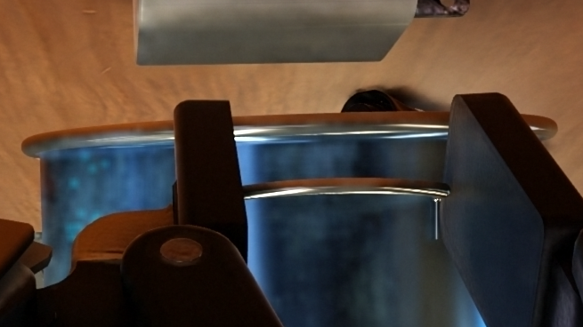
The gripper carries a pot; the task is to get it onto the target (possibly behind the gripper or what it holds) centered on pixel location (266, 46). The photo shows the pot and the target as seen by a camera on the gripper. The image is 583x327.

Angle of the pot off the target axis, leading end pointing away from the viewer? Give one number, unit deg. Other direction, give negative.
-9
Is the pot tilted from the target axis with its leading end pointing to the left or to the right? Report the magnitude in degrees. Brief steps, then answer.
Leading end at (279, 132)
30 mm back along its center line: (285, 292)
If it were straight, that would be at (286, 292)
The difference has a component of 1.5 px to the left
At about 5.51 px/mm, that's 1.5 / 5.51 = 0.3 mm
Its tail end leans asin(0.3 / 30) = 1° that way, so its leading end points to the right
=> right, 1 degree
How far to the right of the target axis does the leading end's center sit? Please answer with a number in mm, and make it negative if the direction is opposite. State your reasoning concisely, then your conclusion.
Leading end at (279, 132), target at (266, 46)
Gap along the axis ≈ 13.2 mm
Pushed straight on, it lands at (276, 64)
Its miss has a component of 9.3 px to the right
Scale that way ≈ 5.48 px/mm
Offset = 9.3 / 5.48 = 1.7 mm
=> 1.7
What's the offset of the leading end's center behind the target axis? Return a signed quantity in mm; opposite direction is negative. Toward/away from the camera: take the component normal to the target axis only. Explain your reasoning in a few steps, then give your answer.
Leading end at (279, 132), target at (266, 46)
Gap along the axis ≈ 13.2 mm
Pushed straight on, it lands at (276, 64)
Its miss has a component of 18.4 px away from the viewer
Scale that way ≈ 1.48 px/mm
Offset = 18.4 / 1.48 = 12.4 mm
=> 12.4
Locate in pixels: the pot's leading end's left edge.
(21, 141)
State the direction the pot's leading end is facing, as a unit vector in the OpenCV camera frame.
[-0.03, -1.00, 0.06]
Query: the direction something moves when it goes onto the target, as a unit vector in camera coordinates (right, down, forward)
[-0.01, -0.98, 0.22]
